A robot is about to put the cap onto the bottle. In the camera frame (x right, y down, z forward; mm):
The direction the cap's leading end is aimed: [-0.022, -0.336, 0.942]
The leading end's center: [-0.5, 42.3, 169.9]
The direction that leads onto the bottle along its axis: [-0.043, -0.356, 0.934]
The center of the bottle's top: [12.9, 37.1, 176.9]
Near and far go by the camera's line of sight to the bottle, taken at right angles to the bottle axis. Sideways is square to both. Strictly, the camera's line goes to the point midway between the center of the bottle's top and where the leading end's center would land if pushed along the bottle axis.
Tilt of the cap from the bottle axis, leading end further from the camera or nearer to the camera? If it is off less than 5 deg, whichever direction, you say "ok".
ok
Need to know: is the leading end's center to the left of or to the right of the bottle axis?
Left
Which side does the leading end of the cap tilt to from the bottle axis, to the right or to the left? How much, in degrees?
Right, 1 deg
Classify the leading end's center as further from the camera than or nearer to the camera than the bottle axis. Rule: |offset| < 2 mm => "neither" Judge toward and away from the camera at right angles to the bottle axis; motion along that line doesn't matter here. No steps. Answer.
neither
